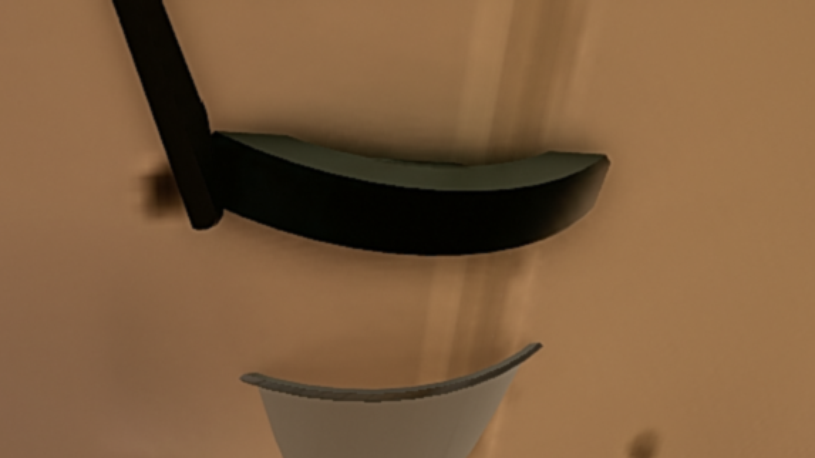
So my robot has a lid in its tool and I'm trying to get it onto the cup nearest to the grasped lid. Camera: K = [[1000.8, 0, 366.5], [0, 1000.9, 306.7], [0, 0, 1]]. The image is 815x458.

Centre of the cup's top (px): (346, 240)
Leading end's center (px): (353, 81)
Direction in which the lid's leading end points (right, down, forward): [-0.22, 0.73, 0.64]
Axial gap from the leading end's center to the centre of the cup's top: 29 mm
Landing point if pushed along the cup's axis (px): (340, 241)
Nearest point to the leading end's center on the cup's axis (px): (361, 80)
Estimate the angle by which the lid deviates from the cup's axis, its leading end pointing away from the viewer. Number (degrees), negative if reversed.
4
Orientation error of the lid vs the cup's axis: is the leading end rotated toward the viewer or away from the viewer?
Away
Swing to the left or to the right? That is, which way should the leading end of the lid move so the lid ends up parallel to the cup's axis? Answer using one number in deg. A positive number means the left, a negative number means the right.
-8
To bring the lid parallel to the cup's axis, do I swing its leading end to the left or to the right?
Right
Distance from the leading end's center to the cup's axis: 1 mm
